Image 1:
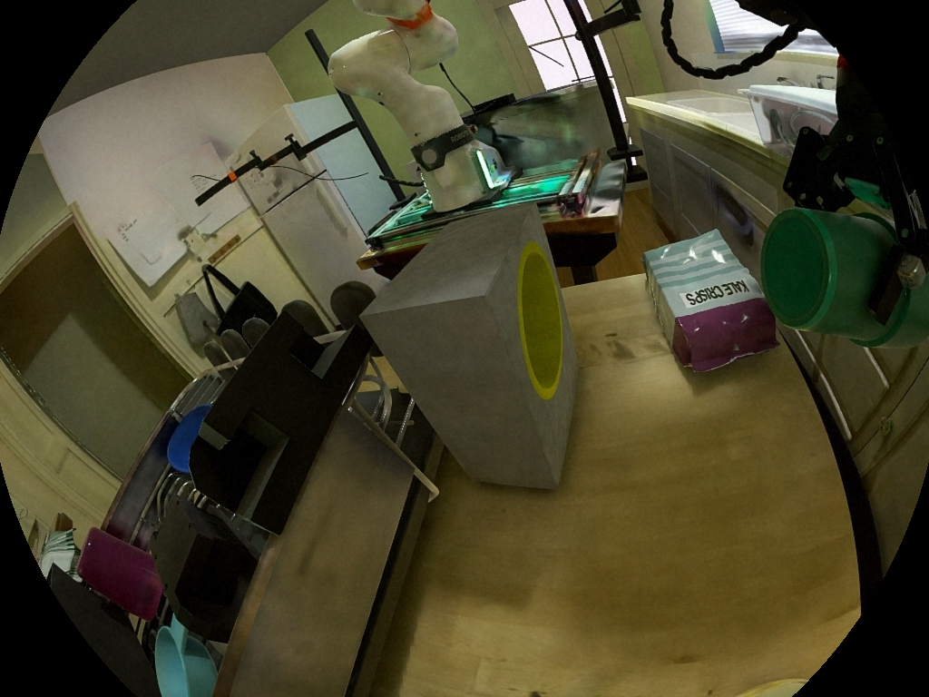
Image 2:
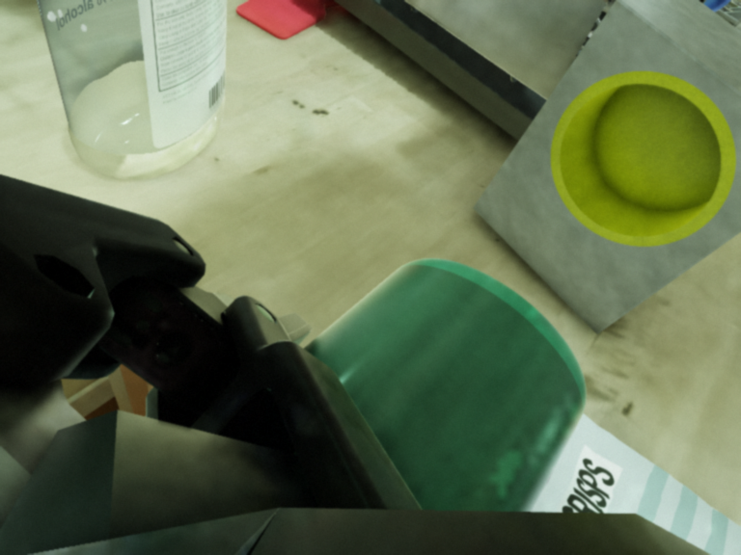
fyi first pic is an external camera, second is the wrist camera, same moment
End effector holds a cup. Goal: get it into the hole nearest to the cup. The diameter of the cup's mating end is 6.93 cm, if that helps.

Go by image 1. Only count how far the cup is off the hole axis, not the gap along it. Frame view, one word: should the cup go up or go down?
down

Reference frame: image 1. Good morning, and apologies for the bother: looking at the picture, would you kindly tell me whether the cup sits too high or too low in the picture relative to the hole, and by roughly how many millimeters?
Too high, by 16.8 mm

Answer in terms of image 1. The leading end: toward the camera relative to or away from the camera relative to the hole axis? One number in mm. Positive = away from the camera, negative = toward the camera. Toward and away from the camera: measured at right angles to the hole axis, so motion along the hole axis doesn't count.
13.7

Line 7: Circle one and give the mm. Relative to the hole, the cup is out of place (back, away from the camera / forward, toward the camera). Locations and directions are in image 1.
Back, away from the camera, 13.7 mm

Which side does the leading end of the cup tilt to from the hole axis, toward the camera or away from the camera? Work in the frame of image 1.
Toward

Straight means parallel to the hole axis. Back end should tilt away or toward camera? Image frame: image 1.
toward

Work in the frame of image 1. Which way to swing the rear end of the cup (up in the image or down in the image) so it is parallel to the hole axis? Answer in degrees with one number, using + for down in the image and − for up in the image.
-5

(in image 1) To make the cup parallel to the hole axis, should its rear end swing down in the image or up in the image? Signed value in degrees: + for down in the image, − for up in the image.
-5
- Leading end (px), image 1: (790, 267)
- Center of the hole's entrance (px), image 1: (545, 320)
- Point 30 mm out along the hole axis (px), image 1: (602, 315)
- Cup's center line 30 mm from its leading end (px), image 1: (823, 272)
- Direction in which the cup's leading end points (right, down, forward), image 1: [-0.97, 0.01, 0.24]
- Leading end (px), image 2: (483, 341)
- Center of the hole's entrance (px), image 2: (631, 164)
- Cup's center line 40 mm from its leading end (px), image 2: (395, 447)
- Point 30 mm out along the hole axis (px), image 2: (600, 185)
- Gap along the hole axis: 141.9 mm
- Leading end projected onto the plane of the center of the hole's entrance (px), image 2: (677, 184)
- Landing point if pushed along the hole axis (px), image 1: (547, 288)

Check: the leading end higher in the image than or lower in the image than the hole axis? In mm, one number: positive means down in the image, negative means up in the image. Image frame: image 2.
2.4
